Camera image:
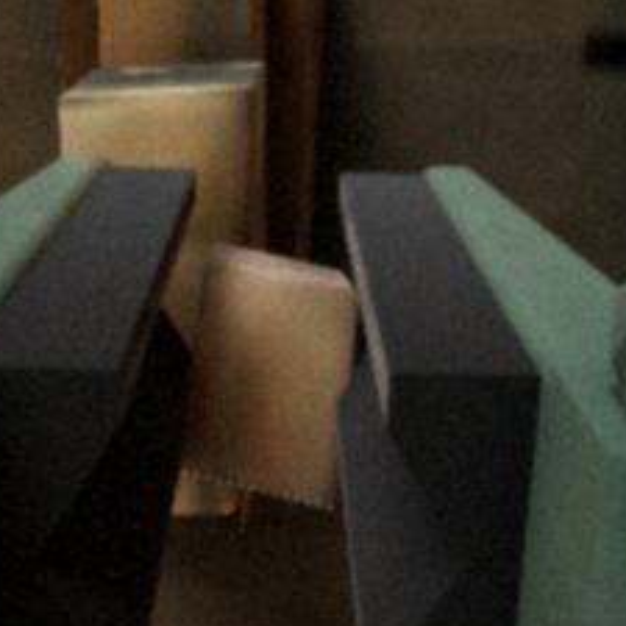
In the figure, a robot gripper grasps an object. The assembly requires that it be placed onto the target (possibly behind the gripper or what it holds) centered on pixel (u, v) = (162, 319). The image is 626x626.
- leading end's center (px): [270, 357]
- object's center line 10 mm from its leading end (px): [269, 379]
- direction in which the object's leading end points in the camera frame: [-0.07, -0.15, 0.99]
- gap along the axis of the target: 4.3 mm
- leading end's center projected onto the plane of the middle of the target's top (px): [274, 340]
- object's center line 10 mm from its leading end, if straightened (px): [261, 403]

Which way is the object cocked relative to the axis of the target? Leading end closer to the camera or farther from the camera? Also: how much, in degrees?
farther, 14°

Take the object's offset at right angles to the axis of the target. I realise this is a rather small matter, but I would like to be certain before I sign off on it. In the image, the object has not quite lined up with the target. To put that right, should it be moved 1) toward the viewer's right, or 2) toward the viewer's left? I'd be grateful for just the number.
2

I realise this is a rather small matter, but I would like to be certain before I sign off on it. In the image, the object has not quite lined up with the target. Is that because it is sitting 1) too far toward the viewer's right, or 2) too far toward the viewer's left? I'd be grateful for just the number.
1
